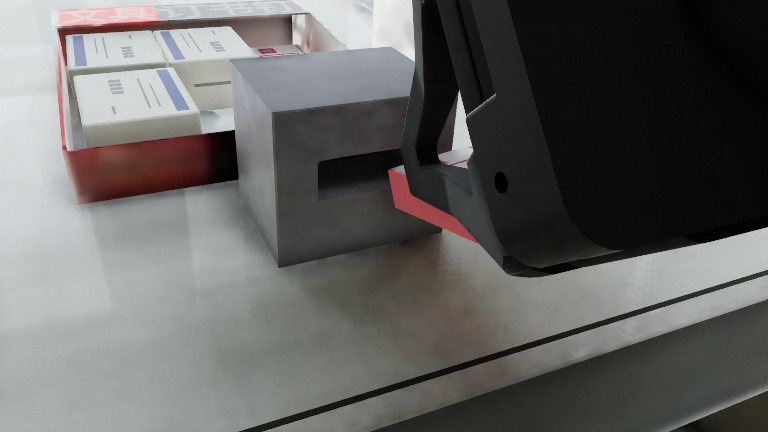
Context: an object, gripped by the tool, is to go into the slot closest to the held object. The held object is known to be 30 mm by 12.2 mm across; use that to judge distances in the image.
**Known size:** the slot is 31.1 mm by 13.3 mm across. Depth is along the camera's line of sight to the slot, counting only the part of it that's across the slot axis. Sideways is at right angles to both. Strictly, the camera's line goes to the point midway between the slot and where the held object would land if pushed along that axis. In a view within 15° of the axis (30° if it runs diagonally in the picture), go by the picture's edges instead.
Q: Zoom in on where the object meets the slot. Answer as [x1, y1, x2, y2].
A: [270, 10, 570, 310]
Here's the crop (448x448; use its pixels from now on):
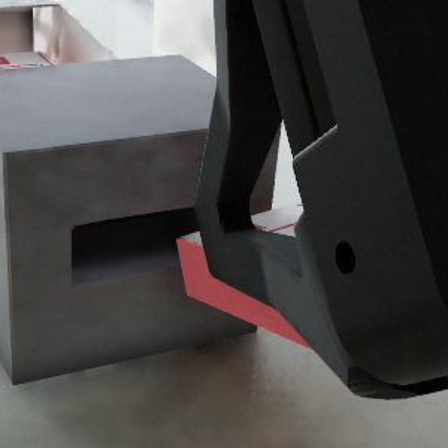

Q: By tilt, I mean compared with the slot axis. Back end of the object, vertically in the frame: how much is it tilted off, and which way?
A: 11.7°, up

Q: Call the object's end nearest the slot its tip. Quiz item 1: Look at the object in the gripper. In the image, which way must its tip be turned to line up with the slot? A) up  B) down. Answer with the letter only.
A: A

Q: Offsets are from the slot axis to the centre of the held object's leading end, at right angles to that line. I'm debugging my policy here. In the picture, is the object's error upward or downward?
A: Upward

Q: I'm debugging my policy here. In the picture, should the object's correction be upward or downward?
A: Downward

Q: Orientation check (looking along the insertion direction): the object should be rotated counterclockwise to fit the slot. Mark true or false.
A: False

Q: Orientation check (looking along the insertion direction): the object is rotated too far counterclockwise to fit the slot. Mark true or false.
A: True

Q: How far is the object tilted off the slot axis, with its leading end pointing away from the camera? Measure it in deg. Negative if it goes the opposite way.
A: +13.9

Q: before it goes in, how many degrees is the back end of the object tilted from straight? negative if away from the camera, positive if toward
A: +13.9°

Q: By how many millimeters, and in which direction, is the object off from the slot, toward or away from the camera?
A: 15 mm away from the camera

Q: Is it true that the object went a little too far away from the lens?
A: Yes
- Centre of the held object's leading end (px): (245, 247)
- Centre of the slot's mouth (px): (144, 243)
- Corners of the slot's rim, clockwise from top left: (71, 225), (214, 203), (210, 260), (71, 285)
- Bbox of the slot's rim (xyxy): [71, 203, 214, 285]
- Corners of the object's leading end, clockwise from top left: (175, 238), (301, 200), (310, 255), (186, 294)
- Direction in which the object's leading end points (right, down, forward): [-0.41, -0.20, 0.89]
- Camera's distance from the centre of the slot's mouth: 18.7 cm
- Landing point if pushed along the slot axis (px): (233, 236)
